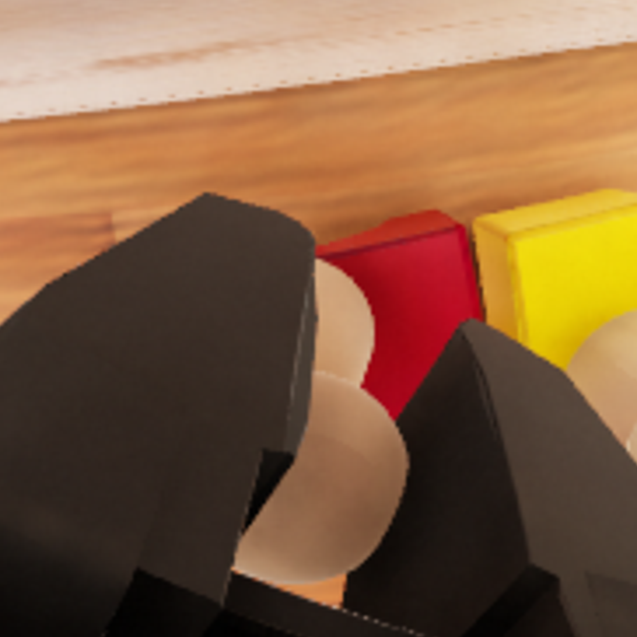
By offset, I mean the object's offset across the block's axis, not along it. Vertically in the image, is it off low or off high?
High
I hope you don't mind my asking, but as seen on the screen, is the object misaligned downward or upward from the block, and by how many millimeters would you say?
Upward, 4.8 mm
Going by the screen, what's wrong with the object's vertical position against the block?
It's high
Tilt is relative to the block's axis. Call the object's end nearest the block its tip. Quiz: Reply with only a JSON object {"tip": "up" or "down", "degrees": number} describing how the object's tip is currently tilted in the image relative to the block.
{"tip": "up", "degrees": 2}
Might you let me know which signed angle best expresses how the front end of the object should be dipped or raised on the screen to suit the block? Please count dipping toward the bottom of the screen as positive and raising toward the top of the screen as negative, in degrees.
+2°
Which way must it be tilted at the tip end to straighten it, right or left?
right
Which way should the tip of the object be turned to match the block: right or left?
Right
